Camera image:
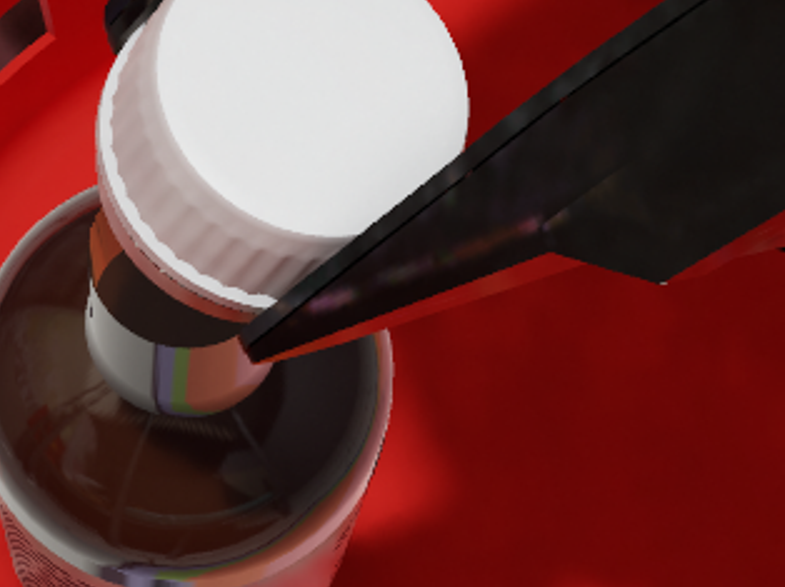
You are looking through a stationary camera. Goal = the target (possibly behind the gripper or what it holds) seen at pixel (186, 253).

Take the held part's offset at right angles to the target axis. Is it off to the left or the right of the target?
right
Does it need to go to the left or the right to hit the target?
left
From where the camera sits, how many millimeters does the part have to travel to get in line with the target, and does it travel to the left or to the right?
3.8 mm, to the left
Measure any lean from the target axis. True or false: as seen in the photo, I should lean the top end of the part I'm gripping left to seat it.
True
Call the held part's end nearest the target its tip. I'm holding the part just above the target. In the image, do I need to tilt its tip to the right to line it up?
Yes
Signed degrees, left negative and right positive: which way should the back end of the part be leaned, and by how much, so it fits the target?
-14°
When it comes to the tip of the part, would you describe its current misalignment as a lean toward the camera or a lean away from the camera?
Toward
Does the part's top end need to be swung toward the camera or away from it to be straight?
The top end needs to be swung toward the camera.
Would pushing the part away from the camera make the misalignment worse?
Yes
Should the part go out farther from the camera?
No
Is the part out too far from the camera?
Yes
